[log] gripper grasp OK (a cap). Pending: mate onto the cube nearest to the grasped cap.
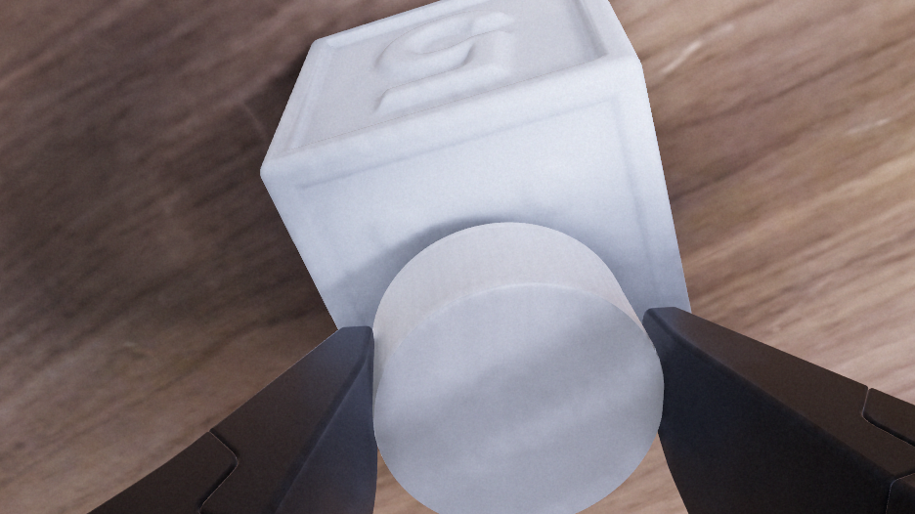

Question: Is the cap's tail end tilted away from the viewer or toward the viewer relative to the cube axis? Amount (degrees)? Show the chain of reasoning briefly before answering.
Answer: If it were straight, the cap would be seen about 40° from end-on
It's seen about 31° from end-on
Its tail end leans 40 - 31 = 9° toward the viewer, so its leading end points away from the viewer
So: Toward, 9°

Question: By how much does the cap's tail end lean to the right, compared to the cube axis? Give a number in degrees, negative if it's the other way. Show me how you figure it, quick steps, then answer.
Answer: Leading end at [501, 341]
10 mm back along its center line: [511, 379]
If it were straight, that would be at [505, 390]
The difference has a component of 7.5 px to the right
At about 7.61 px/mm, that's 7.5 / 7.61 = 1.0 mm
Its tail end leans asin(1.0 / 10) = 6° that way, so its leading end points to the left
So: 6

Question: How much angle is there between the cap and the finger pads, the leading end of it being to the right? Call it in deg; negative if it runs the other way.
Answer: -2

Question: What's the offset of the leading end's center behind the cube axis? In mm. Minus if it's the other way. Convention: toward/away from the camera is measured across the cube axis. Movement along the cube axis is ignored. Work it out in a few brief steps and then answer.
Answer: Leading end at [501, 341], cube at [495, 273]
Gap along the axis ≈ 8.5 mm
Pushed straight on, it lands at [498, 305]
Its miss has a component of 31.6 px away from the viewer
Scale that way ≈ 5.42 px/mm
Offset = 31.6 / 5.42 = 5.8 mm
So: 5.8

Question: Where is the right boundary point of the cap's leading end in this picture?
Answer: [627, 325]

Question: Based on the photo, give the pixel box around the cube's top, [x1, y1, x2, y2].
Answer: [252, 55, 703, 435]

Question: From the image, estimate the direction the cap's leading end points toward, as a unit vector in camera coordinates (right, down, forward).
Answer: [-0.09, -0.40, 0.91]

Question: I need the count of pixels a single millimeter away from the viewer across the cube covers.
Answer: 5.6

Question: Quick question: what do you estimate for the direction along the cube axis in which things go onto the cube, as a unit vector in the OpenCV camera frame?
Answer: [-0.01, -0.55, 0.84]
